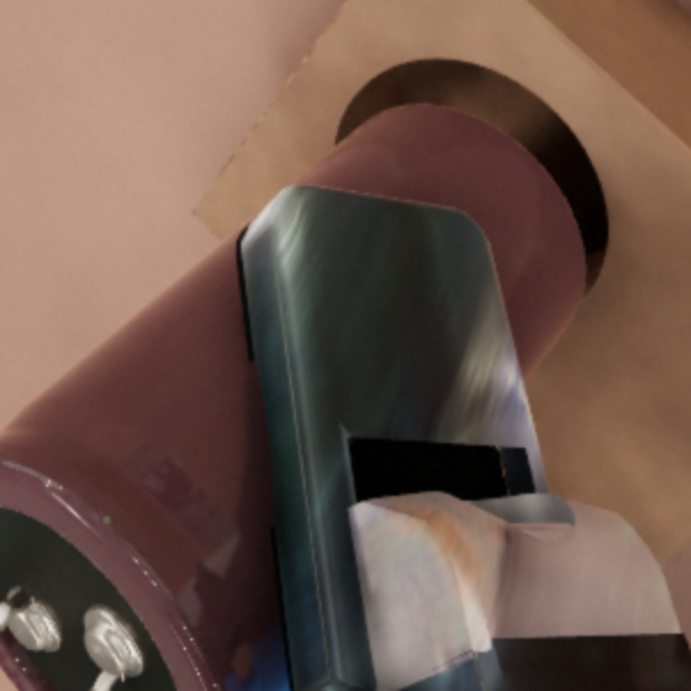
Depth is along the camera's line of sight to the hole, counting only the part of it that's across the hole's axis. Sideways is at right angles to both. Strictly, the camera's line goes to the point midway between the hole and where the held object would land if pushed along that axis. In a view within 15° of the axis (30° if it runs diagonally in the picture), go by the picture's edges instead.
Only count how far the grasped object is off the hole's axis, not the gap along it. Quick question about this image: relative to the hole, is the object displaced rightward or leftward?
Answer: It's displaced rightward.
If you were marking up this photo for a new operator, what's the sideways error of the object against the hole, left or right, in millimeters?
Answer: Right, 1.7 mm
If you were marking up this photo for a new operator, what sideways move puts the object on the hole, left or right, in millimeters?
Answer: Left, 1.7 mm
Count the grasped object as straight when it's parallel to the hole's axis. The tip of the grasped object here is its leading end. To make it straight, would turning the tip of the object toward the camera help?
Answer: No
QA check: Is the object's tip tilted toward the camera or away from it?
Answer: The tip is tilted 6.5° toward the camera.
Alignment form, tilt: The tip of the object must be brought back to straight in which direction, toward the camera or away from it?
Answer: The tip must be brought back 6.5° away from the camera.
